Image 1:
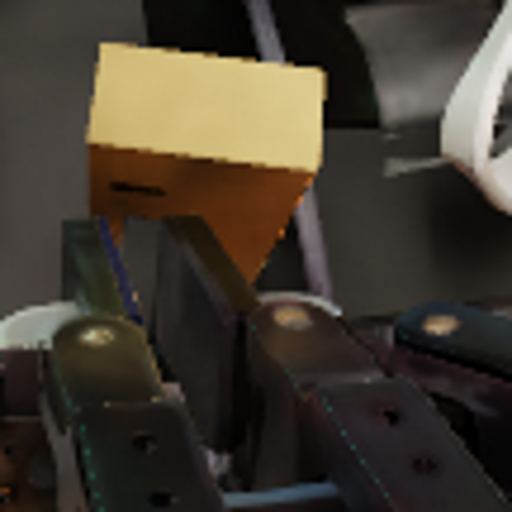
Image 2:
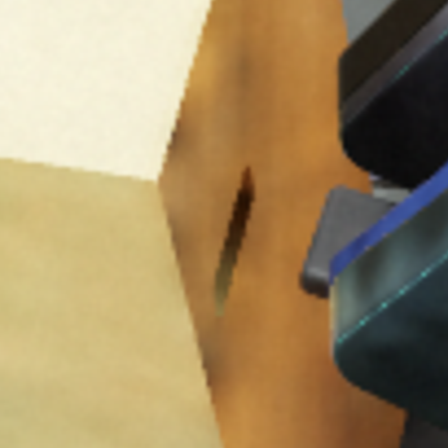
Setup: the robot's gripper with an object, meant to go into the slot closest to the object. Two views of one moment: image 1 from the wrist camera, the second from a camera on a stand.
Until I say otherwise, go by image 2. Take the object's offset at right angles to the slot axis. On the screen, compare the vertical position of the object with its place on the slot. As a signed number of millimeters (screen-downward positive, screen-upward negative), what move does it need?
+1 mm

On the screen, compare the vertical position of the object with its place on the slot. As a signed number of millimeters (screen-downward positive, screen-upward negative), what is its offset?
-1 mm

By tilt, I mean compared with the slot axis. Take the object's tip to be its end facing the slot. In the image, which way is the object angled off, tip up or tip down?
Tip up

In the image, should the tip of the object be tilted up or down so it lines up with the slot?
down

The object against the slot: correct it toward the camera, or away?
toward the camera

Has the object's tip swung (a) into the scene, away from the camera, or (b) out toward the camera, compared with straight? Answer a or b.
b
